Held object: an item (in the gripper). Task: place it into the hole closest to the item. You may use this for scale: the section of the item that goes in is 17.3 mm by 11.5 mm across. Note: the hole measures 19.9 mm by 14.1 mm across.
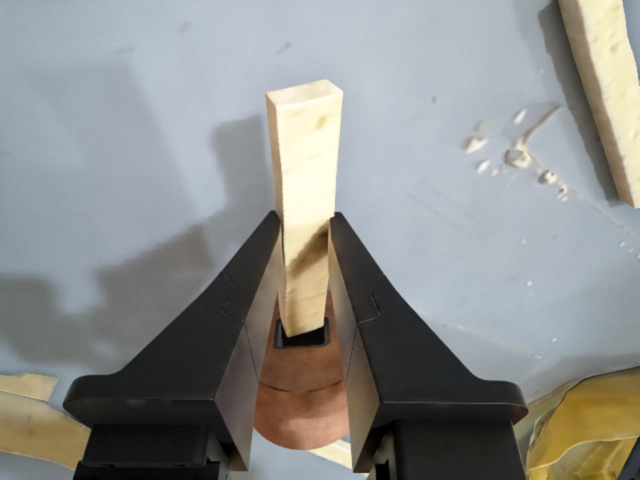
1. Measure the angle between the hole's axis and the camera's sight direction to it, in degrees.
42
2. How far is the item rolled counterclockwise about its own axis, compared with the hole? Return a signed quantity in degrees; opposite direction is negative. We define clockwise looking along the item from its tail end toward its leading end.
18
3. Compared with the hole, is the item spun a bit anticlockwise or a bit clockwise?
anticlockwise
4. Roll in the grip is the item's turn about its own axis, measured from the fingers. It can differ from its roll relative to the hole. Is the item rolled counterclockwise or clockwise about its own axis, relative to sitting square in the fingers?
counterclockwise
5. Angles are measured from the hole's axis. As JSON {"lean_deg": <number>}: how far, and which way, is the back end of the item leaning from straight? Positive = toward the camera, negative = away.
{"lean_deg": 9}
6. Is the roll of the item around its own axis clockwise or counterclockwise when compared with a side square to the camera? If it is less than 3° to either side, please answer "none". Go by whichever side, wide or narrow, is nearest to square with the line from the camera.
counterclockwise
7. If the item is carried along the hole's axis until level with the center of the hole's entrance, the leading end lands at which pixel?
(301, 331)
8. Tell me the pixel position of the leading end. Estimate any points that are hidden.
(301, 322)
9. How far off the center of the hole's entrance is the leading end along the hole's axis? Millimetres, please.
5 mm
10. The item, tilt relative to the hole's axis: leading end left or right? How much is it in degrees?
1° left
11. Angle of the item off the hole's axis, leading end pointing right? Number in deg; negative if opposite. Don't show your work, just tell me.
-1
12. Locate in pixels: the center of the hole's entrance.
(301, 332)
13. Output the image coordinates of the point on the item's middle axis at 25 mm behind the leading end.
(301, 283)
